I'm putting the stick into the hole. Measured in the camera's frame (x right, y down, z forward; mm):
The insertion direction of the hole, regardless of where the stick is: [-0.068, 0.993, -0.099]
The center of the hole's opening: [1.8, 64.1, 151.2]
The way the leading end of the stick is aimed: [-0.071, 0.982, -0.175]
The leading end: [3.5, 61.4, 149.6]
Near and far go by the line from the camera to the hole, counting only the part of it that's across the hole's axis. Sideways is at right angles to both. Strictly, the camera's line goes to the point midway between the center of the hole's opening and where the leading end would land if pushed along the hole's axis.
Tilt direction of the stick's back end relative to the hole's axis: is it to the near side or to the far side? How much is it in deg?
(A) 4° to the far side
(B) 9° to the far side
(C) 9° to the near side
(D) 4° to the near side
A
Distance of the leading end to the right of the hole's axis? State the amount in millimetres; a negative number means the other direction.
1.7
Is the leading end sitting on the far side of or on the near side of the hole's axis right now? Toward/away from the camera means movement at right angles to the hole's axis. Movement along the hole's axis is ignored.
near side
